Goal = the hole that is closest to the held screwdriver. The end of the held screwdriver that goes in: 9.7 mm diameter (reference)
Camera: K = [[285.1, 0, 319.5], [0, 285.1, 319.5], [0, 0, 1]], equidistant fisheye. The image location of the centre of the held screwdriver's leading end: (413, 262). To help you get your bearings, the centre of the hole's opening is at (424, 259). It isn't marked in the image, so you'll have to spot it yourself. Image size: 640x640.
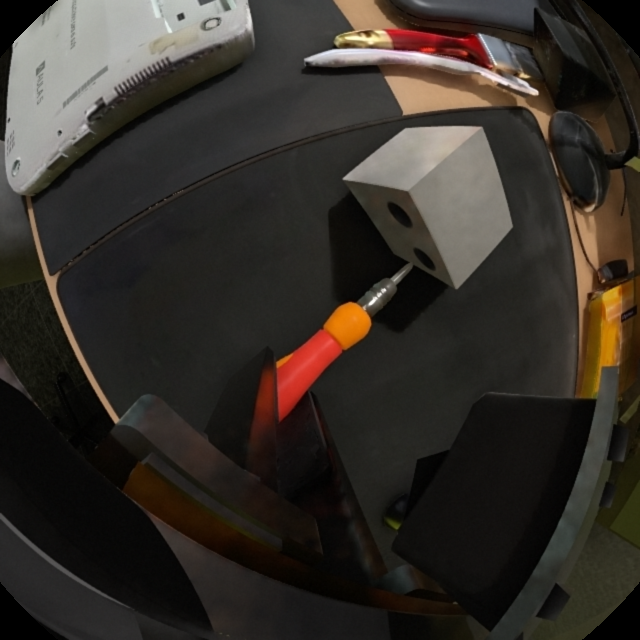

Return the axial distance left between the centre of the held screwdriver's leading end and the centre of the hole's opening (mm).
5.8
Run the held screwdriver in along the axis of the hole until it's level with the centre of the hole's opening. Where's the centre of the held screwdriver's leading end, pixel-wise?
(421, 254)
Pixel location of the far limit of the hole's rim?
(421, 262)
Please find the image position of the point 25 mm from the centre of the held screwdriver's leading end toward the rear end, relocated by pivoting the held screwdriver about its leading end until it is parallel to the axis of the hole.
(375, 298)
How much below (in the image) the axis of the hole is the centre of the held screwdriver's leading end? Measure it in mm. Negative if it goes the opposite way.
-2.6
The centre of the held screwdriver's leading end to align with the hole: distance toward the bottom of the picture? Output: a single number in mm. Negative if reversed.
2.6
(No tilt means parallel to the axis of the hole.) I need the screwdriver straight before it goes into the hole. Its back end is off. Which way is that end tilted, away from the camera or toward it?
Toward the camera.
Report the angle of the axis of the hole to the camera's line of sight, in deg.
71
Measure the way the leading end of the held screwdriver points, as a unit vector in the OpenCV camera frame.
[0.73, -0.67, 0.13]
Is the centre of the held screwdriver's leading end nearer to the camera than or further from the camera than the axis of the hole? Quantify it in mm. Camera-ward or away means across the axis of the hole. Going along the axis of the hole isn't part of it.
2.1 mm nearer
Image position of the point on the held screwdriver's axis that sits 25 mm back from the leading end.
(377, 297)
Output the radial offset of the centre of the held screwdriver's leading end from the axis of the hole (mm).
3.3
